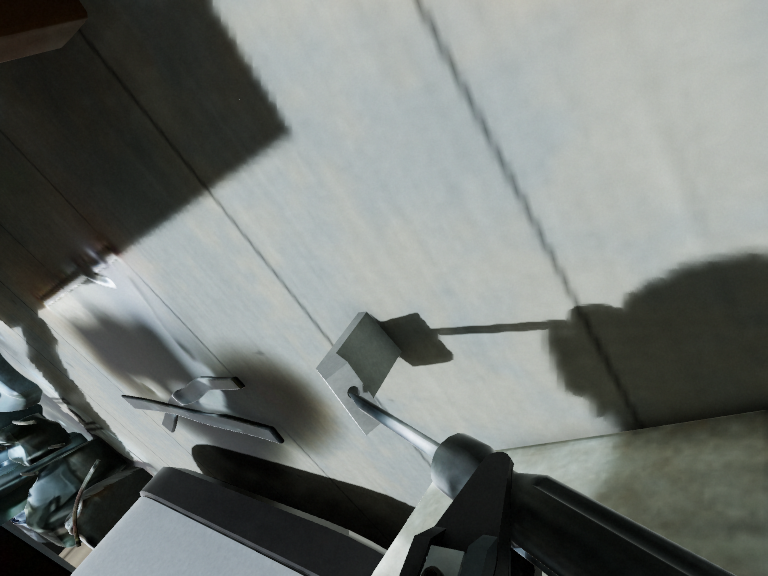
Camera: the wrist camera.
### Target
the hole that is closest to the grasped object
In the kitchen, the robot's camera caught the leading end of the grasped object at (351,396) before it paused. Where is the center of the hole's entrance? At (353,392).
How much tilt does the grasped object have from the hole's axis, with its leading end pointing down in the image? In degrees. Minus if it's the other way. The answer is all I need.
-4
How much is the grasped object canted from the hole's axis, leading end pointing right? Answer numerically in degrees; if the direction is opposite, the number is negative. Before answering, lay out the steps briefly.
Leading end at (351,396)
50 mm back along its center line: (405,431)
If it were straight, that would be at (378,426)
The difference has a component of 27.7 px right
At about 2.35 px/mm, that's 27.7 / 2.35 = 11.8 mm
Its back end leans asin(11.8 / 50) = 14° that way, so its leading end points left
Final answer: -14
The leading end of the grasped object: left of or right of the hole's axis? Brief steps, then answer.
Leading end at (351,396), hole at (353,392)
Gap along the axis ≈ 3.5 mm
Pushed straight in, it lands at (350,395)
Its miss has a component of 3.3 px left
Scale that way ≈ 1.88 px/mm
Offset = 3.3 / 1.88 = 1.8 mm
Final answer: Left
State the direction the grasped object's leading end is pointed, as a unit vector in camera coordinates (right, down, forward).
[-0.51, -0.07, 0.86]
